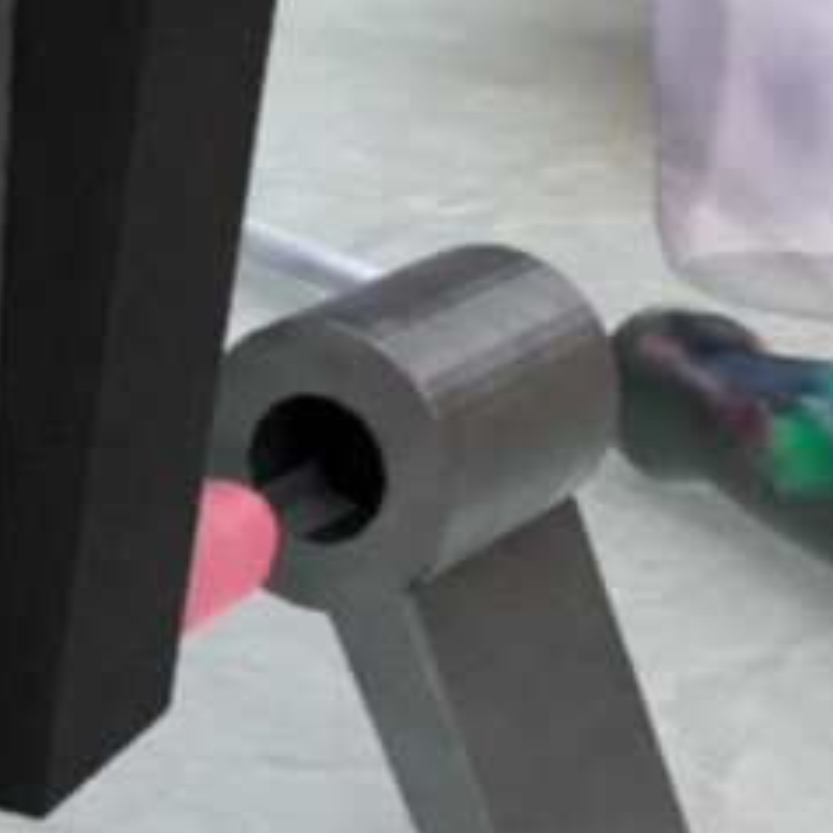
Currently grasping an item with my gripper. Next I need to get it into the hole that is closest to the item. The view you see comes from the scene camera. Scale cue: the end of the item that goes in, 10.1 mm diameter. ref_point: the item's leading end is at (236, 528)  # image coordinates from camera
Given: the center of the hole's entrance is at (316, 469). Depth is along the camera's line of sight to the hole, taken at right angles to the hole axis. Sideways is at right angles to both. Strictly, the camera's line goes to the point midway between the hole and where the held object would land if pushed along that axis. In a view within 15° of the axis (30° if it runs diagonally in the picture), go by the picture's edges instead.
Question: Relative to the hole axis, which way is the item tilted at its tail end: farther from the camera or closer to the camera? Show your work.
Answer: If it were straight, the item would be seen about 35° from end-on
It's seen about 27° from end-on
Its tail end leans 35 - 27 = 8° closer to the camera, so its leading end points farther from the camera
Answer: Closer

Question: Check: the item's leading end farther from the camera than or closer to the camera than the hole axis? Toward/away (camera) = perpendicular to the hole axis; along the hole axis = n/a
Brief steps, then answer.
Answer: Leading end at (236, 528), hole at (316, 469)
Gap along the axis ≈ 12.2 mm
Pushed straight in, it lands at (312, 489)
Its miss has a component of 11.8 px farther from the camera
Scale that way ≈ 10.34 px/mm
Offset = 11.8 / 10.34 = 1.1 mm
Answer: Farther

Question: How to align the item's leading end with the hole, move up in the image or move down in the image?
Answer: Up

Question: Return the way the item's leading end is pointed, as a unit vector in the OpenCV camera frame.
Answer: [0.44, -0.27, 0.86]

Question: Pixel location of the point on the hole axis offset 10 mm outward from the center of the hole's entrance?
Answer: (254, 501)
